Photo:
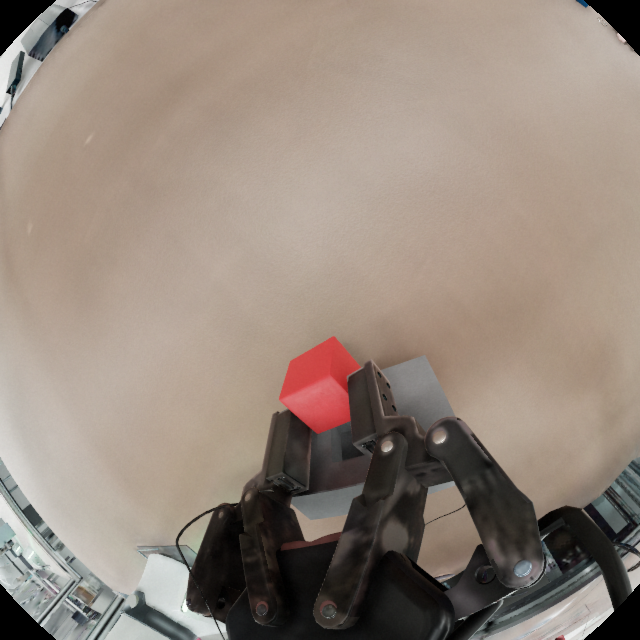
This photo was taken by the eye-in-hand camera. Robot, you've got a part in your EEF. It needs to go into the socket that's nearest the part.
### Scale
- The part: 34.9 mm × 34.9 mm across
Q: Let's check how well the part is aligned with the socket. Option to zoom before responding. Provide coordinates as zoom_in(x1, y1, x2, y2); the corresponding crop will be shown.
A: zoom_in(280, 290, 450, 460)
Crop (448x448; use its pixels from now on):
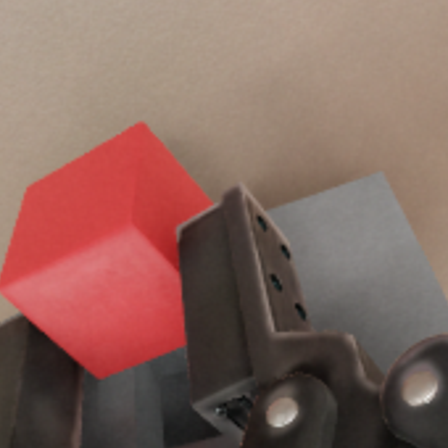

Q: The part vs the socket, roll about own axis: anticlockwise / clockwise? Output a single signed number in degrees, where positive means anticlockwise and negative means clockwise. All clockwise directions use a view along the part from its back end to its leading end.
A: -6

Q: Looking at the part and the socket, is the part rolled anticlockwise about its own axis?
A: No

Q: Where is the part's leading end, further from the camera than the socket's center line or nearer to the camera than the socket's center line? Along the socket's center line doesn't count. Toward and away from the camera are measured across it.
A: Further

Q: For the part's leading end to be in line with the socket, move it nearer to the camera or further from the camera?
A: Nearer

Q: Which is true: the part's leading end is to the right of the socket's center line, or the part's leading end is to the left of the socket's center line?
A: Left

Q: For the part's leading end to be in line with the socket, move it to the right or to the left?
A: Right

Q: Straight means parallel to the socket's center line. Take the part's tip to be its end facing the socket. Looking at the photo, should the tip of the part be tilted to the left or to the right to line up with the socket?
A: To the left.

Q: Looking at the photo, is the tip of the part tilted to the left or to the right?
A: To the right.

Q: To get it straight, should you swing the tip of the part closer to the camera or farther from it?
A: farther

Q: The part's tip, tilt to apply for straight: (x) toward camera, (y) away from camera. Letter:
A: y

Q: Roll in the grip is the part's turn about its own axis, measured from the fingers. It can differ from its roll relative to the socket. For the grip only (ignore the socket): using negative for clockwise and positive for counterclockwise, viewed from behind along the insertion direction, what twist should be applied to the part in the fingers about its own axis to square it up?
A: 6°

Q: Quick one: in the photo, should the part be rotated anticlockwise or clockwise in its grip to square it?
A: It should be rotated anticlockwise in its grip.

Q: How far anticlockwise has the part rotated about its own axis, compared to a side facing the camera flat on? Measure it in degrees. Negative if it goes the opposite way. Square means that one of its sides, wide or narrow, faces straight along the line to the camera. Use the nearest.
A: -32
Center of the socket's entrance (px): [213, 366]
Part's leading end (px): [166, 299]
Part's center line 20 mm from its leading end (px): [113, 245]
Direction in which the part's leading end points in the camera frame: [0.61, 0.72, 0.34]
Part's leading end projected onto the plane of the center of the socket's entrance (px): [179, 326]
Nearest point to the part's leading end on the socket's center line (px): [201, 340]
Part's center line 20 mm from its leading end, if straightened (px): [136, 238]
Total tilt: 16 degrees
